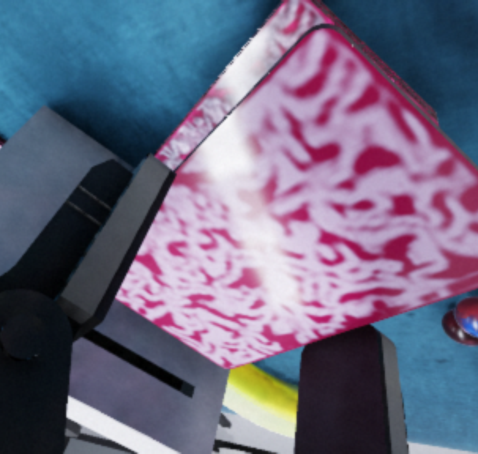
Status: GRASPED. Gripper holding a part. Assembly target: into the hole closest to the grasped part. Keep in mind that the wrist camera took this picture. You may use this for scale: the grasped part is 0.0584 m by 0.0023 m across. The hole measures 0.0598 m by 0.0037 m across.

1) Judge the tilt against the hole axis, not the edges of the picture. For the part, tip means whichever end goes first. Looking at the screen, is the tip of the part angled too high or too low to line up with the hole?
Too low
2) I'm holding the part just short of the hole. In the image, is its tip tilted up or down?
Down
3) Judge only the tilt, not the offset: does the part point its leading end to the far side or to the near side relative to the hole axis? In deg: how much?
near side, 4°
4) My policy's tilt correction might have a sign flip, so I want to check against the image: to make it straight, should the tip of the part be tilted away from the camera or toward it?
The tip should be tilted away from the camera.
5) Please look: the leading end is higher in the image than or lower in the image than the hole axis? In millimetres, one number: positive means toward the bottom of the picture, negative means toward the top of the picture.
-0.5
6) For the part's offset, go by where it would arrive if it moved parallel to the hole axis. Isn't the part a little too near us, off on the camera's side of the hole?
No
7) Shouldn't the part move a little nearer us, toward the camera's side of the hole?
Yes
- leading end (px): (157,321)
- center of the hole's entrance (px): (112,346)
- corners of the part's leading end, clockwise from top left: (82,269), (226,363), (225,369), (79,275)
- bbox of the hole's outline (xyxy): [32, 298, 183, 391]
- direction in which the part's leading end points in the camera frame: [-0.54, 0.47, 0.69]
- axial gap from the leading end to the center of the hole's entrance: 21.8 mm
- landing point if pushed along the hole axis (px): (127,337)
